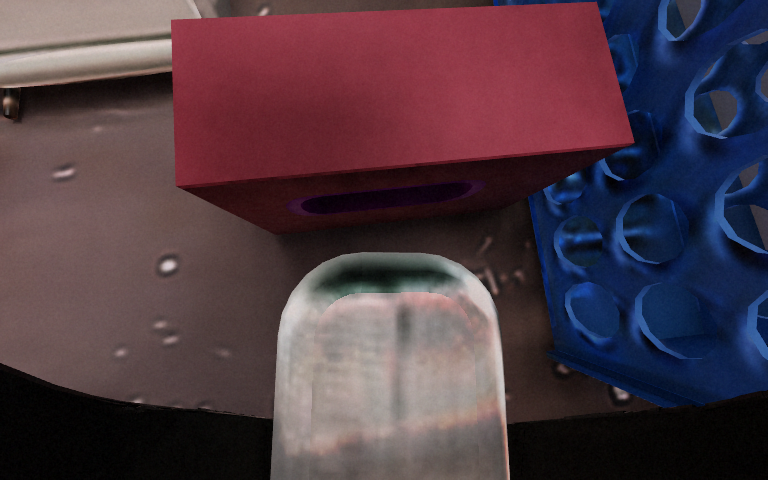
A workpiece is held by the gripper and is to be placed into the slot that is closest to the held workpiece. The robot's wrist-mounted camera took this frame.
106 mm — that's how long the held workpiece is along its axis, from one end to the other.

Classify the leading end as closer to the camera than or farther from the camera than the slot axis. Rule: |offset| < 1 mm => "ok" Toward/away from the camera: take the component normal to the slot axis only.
closer

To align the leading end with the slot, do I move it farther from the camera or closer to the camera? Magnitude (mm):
farther, 16.6 mm

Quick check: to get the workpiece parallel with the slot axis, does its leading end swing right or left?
left

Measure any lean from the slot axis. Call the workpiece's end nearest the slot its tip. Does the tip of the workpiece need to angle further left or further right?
Further left

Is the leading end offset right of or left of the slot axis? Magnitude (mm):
left, 1.3 mm
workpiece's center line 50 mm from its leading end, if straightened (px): (415, 435)
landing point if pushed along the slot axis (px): (381, 185)
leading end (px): (391, 253)
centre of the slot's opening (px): (387, 199)
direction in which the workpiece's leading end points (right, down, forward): [0.00, -0.99, 0.13]
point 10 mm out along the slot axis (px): (391, 226)
